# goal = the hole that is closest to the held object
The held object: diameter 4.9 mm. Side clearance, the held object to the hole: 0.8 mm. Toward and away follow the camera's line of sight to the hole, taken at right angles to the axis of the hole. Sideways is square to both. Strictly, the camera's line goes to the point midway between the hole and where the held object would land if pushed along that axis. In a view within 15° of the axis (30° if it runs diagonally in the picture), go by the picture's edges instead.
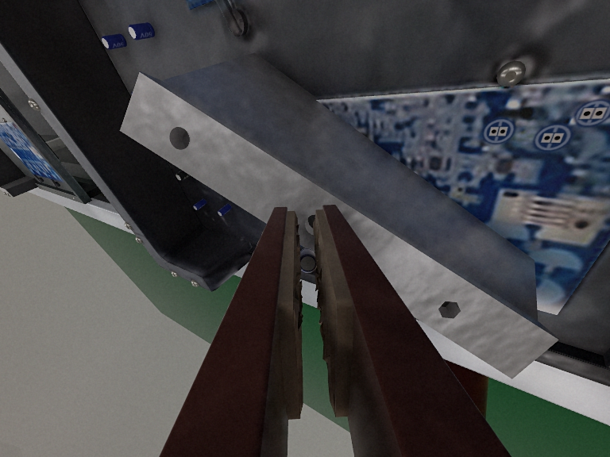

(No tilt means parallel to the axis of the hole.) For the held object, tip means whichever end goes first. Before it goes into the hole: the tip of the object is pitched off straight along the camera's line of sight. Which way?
Away from the lens
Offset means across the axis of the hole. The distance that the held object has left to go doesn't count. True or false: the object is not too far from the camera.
False
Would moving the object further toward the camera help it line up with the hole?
Yes
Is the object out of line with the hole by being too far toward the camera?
No
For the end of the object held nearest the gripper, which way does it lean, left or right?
right
